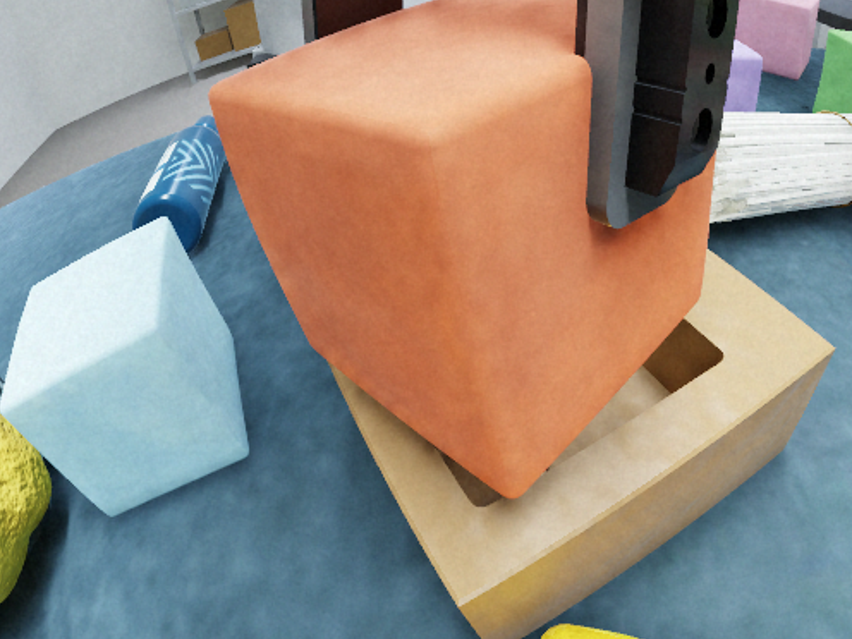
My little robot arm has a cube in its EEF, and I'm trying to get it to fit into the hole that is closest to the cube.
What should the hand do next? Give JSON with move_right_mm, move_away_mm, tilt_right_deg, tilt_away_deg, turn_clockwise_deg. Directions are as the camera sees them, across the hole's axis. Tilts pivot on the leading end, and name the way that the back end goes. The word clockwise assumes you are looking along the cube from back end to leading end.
{"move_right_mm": 6.6, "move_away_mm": 6.9, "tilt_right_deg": 2, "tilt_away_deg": -3, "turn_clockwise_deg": 17}
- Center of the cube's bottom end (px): (502, 324)
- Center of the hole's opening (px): (530, 332)
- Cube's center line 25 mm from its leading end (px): (487, 237)
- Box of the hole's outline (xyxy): [355, 219, 729, 512]
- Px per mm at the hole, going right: 3.8
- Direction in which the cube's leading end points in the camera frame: [0.06, 0.70, 0.72]
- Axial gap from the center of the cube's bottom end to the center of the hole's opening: 0.0111 m
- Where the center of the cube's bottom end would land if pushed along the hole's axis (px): (507, 355)
